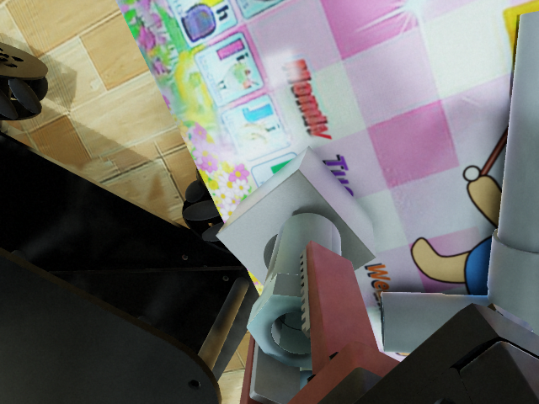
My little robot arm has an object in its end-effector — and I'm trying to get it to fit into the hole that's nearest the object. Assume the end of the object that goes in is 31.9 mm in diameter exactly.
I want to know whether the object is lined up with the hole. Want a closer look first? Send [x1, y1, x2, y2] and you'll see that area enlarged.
[170, 110, 450, 390]
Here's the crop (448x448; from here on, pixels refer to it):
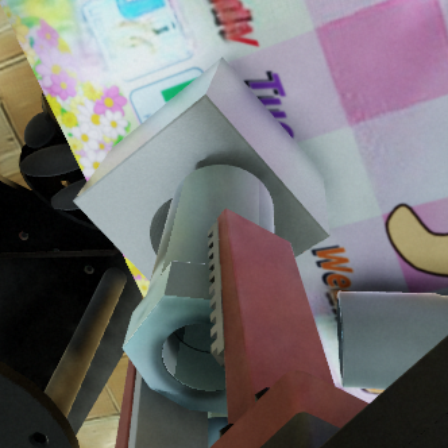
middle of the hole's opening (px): (199, 238)
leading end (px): (221, 210)
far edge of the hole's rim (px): (188, 279)
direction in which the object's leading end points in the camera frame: [0.15, -0.41, 0.90]
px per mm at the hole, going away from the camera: 2.5
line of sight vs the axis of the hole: 31.3°
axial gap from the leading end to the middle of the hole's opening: 11.4 mm
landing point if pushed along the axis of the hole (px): (225, 194)
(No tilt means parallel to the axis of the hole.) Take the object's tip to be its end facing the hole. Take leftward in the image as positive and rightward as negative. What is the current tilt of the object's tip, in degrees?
3.3°
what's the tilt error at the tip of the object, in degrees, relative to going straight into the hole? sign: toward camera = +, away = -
+1.8°
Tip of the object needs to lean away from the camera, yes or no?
Yes
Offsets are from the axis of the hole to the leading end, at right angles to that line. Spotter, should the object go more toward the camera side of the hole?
No
